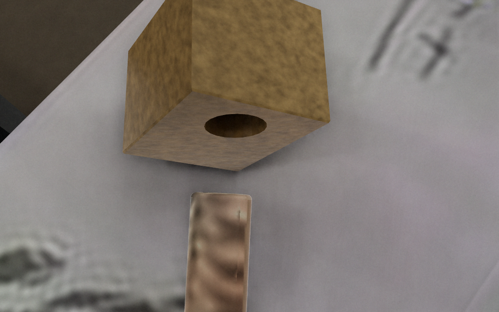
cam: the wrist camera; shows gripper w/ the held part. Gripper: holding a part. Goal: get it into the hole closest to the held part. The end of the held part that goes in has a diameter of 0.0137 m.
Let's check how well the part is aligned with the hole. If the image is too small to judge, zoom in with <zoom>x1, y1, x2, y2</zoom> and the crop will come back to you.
<zoom>90, 22, 380, 312</zoom>
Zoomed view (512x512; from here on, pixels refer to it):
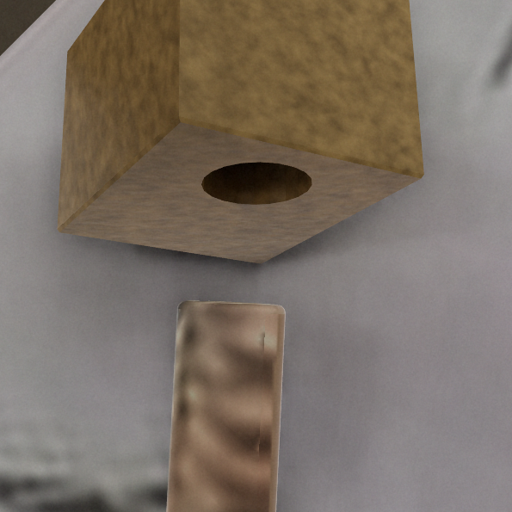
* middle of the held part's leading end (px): (232, 302)
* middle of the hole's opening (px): (256, 184)
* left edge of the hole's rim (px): (201, 185)
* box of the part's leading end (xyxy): [177, 300, 285, 305]
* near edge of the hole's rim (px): (257, 162)
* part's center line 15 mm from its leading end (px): (225, 421)
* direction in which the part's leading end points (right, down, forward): [0.05, -1.00, 0.06]
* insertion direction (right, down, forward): [-0.03, -0.94, 0.33]
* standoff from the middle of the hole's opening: 17.5 mm
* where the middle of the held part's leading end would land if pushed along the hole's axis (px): (230, 176)
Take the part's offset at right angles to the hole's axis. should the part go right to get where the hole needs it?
yes
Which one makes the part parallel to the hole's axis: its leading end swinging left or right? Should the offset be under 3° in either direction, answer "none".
left
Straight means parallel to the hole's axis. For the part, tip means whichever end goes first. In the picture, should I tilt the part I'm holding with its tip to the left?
Yes
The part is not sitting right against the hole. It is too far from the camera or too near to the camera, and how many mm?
Too near to the camera, by 3.0 mm.
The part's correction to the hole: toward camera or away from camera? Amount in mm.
Away from camera, 3.0 mm.
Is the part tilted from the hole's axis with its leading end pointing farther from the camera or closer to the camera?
closer
